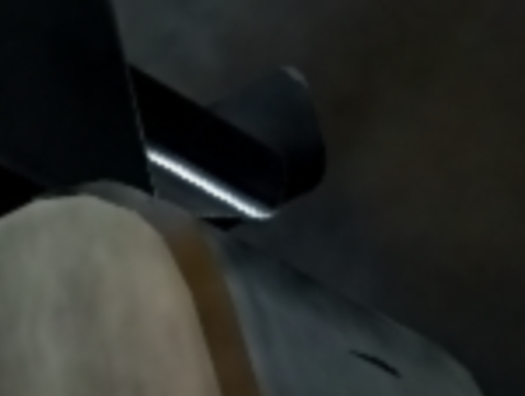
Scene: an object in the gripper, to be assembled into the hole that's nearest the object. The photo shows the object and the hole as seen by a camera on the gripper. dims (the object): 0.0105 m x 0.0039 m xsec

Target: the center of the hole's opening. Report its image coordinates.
(208, 170)

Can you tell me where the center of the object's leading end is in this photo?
(210, 186)

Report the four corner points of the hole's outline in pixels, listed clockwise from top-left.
(97, 161), (300, 57), (334, 180), (118, 281)

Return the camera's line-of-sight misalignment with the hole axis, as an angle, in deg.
43.2°

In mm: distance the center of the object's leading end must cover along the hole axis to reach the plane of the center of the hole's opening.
1.9 mm

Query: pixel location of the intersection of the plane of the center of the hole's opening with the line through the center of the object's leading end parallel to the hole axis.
(231, 199)

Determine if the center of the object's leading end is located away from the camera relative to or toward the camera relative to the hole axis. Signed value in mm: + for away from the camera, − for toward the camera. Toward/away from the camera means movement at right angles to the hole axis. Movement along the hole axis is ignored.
-2.5

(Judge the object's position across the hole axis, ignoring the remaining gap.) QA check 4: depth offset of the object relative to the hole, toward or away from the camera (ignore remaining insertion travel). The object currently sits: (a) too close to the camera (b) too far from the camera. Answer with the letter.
a

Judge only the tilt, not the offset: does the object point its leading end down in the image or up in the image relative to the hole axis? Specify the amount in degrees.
up, 1.9°

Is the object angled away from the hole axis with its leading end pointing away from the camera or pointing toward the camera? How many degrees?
away, 1.5°

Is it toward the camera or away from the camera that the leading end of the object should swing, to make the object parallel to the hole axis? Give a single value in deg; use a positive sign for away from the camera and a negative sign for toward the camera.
-1.5

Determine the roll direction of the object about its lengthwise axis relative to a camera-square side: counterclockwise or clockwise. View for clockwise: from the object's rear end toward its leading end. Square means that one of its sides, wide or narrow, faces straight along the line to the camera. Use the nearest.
counterclockwise

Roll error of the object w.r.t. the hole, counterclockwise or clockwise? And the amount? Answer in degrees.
clockwise, 26.1°
